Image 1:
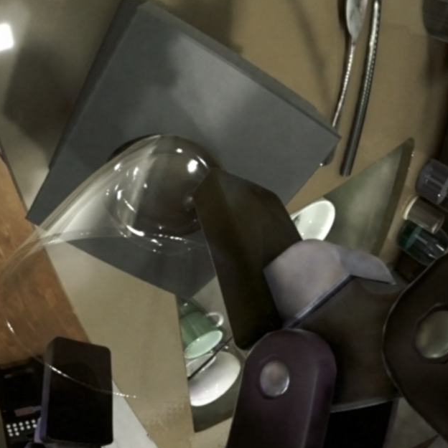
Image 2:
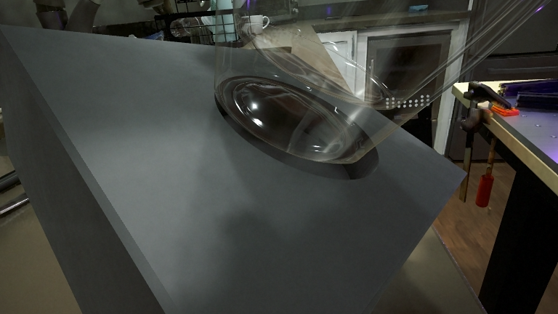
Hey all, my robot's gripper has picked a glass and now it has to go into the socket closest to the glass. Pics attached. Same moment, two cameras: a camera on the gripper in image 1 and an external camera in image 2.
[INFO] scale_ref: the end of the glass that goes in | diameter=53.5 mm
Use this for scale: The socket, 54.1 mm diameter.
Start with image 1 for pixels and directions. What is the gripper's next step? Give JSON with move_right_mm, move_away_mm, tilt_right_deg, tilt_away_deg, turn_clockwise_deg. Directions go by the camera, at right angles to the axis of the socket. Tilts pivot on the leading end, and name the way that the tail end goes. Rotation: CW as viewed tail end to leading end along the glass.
{"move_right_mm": -2.5, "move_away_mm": 6.6, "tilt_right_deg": 1, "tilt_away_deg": 0, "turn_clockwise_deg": 0}
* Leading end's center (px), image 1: [168, 182]
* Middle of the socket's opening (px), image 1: [161, 191]
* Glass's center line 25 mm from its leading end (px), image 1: [163, 220]
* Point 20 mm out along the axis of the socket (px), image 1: [157, 220]
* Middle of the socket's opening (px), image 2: [300, 119]
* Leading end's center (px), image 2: [291, 115]
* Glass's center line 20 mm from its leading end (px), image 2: [324, 50]
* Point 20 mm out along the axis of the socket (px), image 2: [330, 59]
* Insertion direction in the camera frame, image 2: [-0.37, 0.76, 0.53]
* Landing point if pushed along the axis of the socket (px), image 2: [287, 123]
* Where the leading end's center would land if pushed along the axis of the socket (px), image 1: [168, 179]

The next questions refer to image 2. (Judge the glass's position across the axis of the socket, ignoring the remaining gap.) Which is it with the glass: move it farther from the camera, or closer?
Move it farther from the camera, 6 mm.

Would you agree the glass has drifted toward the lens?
Yes
